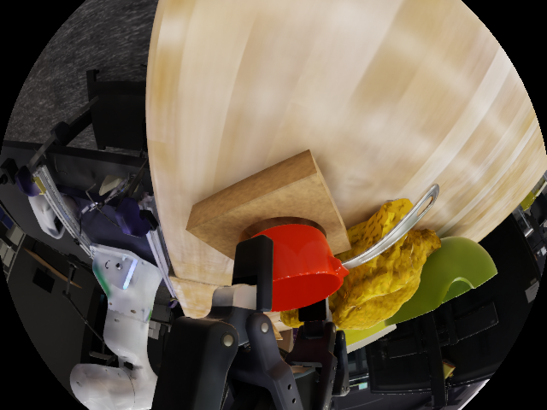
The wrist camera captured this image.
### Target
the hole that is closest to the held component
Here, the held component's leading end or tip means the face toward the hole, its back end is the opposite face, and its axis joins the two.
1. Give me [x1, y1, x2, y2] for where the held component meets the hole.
[200, 170, 370, 340]
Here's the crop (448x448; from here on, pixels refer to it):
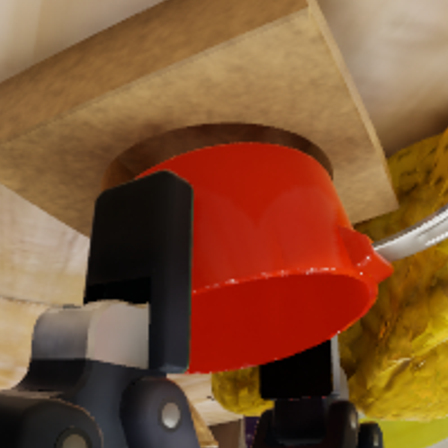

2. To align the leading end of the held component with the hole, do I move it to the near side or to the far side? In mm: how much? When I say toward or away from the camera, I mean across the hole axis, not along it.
0 mm

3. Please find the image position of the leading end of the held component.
(219,216)

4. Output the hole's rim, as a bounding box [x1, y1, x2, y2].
[101, 122, 333, 243]

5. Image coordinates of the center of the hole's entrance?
(217,194)

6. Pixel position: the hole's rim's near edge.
(212,123)

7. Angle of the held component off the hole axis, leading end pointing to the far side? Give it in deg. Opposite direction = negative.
5

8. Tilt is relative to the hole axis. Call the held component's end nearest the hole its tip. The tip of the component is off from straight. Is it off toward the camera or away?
away

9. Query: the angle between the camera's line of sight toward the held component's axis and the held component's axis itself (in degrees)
58

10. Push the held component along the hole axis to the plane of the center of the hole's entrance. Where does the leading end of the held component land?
(218,195)

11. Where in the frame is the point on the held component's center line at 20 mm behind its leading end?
(235,284)

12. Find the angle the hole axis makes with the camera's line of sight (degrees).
60

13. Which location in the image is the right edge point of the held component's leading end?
(328,193)

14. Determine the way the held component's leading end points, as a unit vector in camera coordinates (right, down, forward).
[-0.16, -0.67, 0.72]

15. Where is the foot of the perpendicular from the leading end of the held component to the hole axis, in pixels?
(219,215)
